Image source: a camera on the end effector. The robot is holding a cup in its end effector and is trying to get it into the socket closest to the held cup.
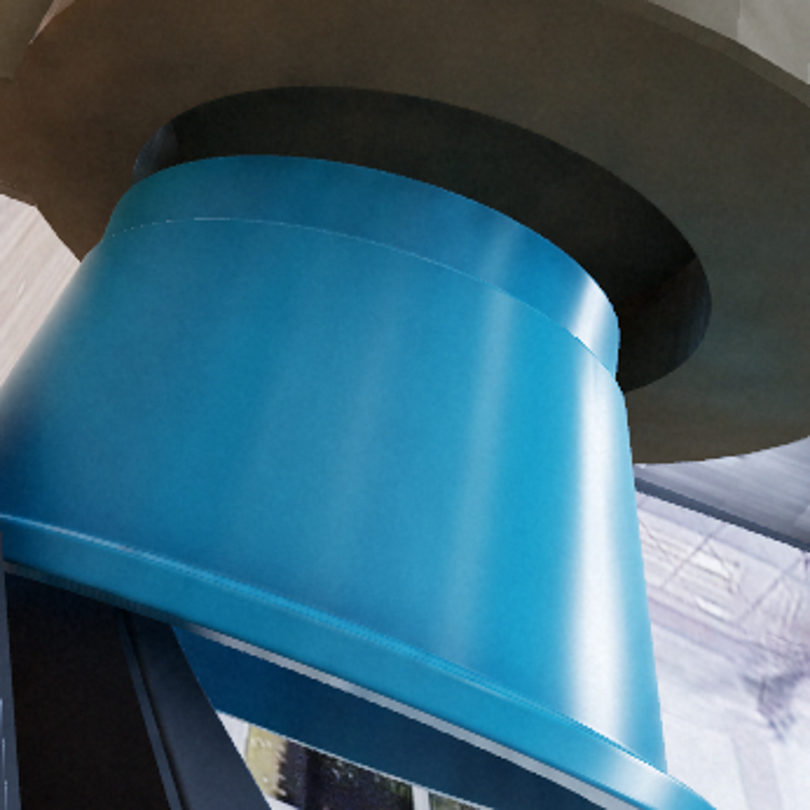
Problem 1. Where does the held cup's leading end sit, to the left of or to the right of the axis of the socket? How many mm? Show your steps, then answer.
Leading end at (341, 297), socket at (386, 270)
Gap along the axis ≈ 4.5 mm
Pushed straight in, it lands at (352, 263)
Its miss has a component of 34.8 px left
Scale that way ≈ 9.29 px/mm
Offset = 34.8 / 9.29 = 3.7 mm
So: 3.7 mm left
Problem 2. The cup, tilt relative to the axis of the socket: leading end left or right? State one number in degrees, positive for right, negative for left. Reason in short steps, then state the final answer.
Leading end at (341, 297)
30 mm back along its center line: (272, 562)
If it were straight, that would be at (259, 554)
The difference has a component of 15.3 px right
At about 10.64 px/mm, that's 15.3 / 10.64 = 1.4 mm
Its back end leans asin(1.4 / 30) = 3° that way, so its leading end points left
So: -3
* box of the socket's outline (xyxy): [131, 86, 711, 405]
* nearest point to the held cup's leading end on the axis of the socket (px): (376, 304)
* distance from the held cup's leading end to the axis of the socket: 3.9 mm
